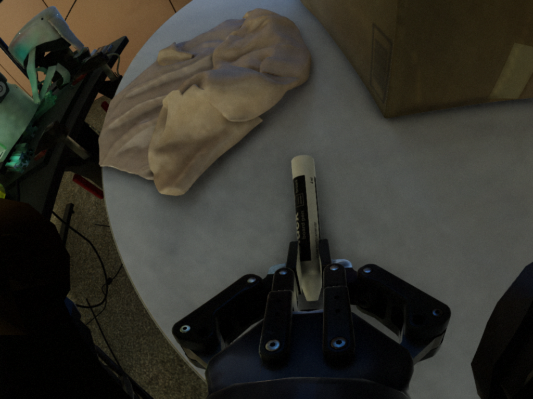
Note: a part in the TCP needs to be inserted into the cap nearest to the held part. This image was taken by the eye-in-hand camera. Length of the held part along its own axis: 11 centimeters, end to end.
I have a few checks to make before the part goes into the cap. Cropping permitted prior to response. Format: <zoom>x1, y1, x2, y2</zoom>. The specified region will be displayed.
<zoom>240, 240, 340, 340</zoom>
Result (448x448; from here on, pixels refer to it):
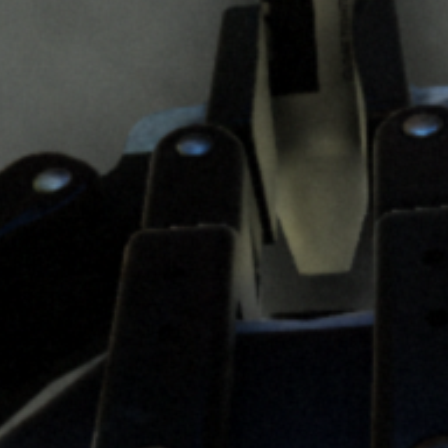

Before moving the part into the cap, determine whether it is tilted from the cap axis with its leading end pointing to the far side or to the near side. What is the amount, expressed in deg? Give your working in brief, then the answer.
Leading end at (324,271)
30 mm back along its center line: (315,87)
If it were straight, that would be at (316,91)
The difference has a component of 5.8 px to the near side
At about 1.34 px/mm, that's 5.8 / 1.34 = 4.3 mm
Its tail end leans asin(4.3 / 30) = 8° that way, so its leading end points to the far side
Answer: far side, 8°
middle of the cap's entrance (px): (314,314)
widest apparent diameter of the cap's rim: 89 px
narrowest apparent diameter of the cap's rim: 2 px
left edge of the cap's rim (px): (269,316)

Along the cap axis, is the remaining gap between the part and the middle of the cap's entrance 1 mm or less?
no
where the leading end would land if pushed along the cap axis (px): (325,313)
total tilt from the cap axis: 8°
